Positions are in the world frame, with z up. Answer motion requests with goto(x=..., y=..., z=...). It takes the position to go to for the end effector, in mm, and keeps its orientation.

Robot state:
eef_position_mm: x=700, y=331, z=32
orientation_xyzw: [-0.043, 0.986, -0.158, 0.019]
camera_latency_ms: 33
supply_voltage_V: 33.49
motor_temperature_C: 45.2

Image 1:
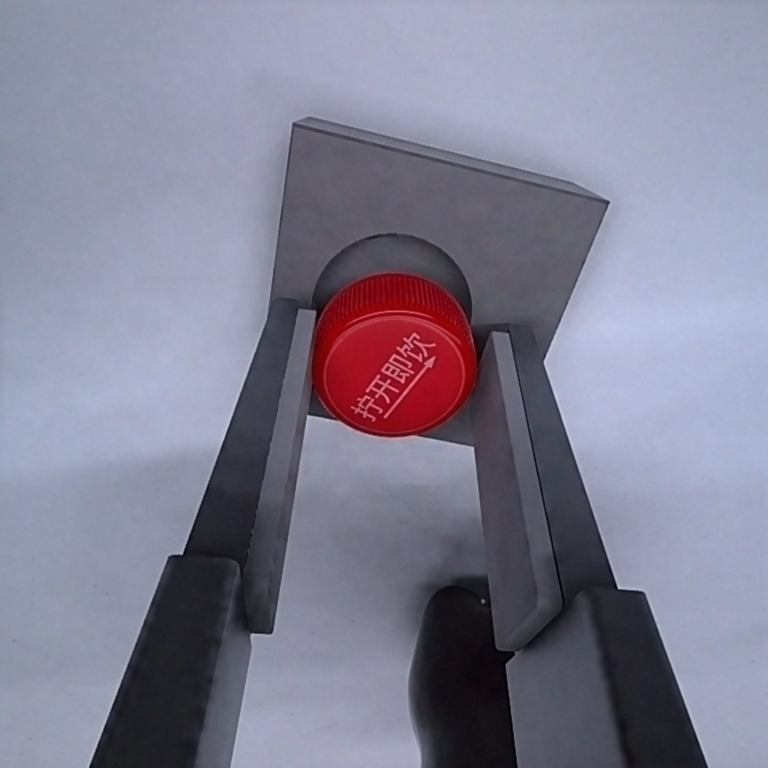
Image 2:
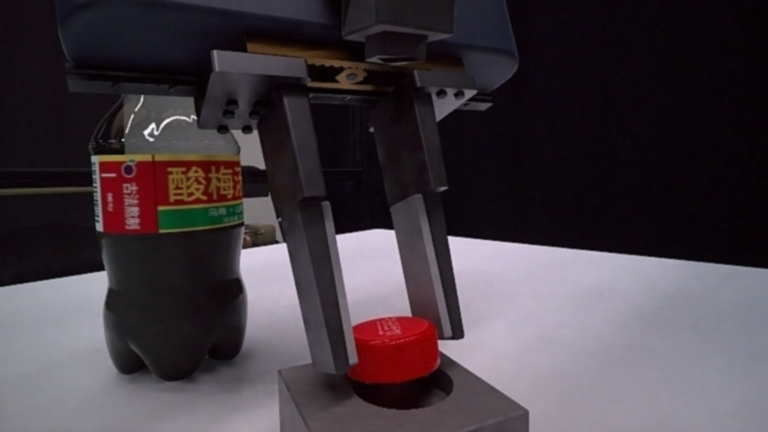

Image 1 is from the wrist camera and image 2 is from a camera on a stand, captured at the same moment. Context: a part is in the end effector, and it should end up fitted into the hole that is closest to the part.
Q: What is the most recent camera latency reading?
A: 33 ms
